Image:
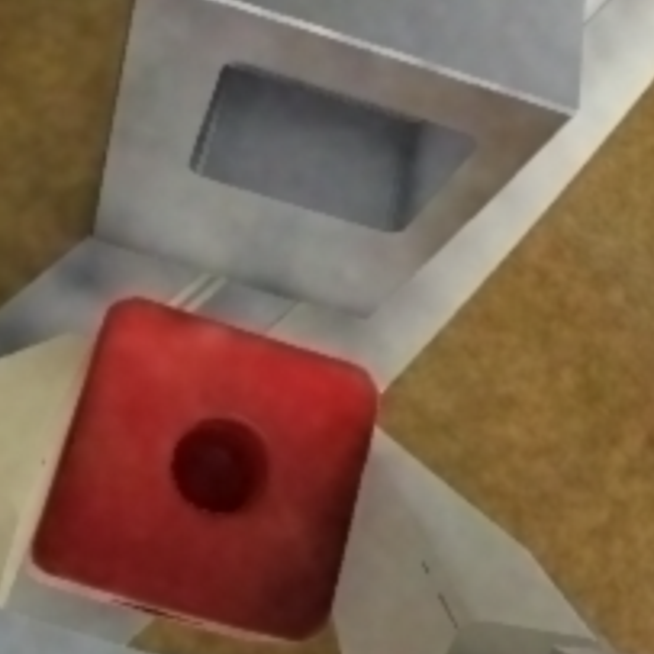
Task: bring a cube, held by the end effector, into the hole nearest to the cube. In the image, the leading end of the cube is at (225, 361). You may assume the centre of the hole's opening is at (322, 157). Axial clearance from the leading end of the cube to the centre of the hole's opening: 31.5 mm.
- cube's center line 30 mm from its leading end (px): (166, 577)
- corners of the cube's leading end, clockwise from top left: (119, 282), (389, 367), (308, 420), (91, 352)
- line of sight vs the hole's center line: 62°
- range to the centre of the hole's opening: 14.8 cm
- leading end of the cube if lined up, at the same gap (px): (273, 364)
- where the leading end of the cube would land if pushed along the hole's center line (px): (278, 159)

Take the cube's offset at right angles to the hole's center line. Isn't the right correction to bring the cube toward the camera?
Yes

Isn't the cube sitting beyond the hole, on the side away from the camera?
Yes

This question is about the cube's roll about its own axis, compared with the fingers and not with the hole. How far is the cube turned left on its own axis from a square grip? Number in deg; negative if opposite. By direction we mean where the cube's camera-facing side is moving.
-3

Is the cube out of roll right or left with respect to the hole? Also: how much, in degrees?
right, 2°
